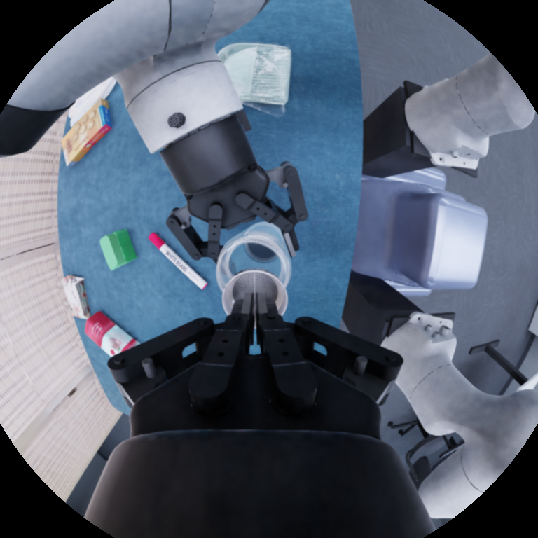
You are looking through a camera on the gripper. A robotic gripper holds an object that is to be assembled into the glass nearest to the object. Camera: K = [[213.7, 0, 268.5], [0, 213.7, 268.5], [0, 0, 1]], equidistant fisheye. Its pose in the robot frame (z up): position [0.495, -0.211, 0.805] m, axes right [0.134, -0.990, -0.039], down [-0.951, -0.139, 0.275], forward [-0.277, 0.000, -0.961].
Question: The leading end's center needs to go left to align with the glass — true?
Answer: yes

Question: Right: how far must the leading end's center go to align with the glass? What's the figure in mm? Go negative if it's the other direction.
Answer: -7.4

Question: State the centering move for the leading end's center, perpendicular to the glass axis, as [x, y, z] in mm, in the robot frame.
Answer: [12.4, 5.3, 0.0]

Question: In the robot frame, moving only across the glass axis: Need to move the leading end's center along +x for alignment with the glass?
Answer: yes

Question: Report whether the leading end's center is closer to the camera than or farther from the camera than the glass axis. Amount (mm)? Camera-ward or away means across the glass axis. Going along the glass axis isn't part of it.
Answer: farther, 11.3 mm

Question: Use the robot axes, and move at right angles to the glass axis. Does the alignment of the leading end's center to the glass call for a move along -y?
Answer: no

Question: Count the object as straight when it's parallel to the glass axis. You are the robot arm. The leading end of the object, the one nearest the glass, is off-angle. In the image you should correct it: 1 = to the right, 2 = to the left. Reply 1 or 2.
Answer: 1

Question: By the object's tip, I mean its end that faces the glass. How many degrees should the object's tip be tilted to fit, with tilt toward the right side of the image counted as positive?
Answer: 6°

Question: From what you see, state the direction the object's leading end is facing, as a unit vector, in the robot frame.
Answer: [0.06, 0.09, -0.99]

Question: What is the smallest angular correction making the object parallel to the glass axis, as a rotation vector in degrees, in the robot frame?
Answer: [-5, 3, 0]

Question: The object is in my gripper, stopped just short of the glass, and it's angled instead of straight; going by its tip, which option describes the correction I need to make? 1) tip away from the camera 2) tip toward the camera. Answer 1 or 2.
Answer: 1

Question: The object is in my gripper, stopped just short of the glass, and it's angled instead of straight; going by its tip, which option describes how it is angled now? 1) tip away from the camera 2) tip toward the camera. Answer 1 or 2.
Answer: 2

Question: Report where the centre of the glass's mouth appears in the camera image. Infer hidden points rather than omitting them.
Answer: (251, 275)

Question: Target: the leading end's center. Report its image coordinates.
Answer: (255, 293)

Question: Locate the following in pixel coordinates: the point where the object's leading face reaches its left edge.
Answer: (230, 286)

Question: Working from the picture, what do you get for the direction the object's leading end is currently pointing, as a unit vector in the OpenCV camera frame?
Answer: [-0.04, -0.34, 0.94]

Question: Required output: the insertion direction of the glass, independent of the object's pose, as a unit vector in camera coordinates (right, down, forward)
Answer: [0.04, -0.27, 0.96]

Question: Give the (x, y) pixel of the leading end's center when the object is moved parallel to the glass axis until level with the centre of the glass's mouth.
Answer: (255, 290)

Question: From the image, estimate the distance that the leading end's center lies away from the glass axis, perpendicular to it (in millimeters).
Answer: 13.5 mm
